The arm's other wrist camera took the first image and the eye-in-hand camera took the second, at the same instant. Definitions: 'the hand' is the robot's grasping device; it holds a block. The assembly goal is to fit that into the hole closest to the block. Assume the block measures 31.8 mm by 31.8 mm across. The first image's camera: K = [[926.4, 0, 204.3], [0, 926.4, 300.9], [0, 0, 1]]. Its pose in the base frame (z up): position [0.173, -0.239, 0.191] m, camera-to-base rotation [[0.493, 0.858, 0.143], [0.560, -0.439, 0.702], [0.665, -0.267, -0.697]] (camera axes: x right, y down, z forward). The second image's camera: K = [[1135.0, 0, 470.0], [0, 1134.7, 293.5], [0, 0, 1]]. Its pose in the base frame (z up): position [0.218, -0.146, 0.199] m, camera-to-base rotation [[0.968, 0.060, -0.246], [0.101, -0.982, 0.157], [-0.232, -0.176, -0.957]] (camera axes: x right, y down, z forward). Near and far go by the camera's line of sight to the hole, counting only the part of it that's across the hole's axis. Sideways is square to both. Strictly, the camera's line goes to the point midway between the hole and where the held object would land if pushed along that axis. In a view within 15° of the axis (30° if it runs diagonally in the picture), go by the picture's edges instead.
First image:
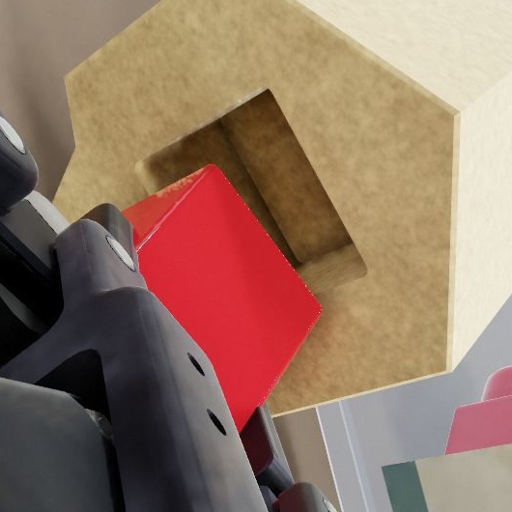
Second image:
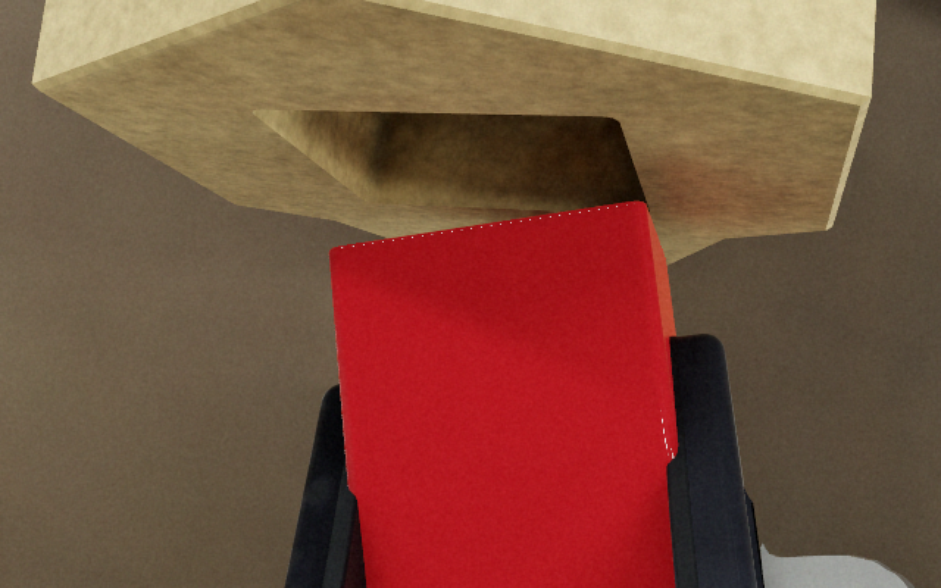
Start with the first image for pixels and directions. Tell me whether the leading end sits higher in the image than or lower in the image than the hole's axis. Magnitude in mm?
3.2 mm lower
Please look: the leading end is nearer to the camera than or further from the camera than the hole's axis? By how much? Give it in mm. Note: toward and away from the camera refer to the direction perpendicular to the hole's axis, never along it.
6.4 mm further
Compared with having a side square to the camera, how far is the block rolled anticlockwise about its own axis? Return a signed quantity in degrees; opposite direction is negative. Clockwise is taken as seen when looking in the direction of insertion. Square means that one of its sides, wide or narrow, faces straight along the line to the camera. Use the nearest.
-19.5
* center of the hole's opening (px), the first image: (244,216)
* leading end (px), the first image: (208,264)
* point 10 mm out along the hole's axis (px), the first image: (212,238)
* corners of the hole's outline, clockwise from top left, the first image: (132,165), (266,83), (370,274), (225,327)
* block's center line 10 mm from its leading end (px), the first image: (180,299)
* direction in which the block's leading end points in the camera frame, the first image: [0.48, -0.61, 0.63]
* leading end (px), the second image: (511,252)
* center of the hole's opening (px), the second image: (470,167)
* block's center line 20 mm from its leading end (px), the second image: (531,434)
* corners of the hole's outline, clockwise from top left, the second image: (247,109), (617,116), (651,215), (366,203)
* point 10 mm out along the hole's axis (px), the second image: (460,259)
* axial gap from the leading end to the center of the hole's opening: 7.7 mm
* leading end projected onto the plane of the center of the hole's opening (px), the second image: (518,183)
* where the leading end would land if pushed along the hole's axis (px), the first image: (232,246)
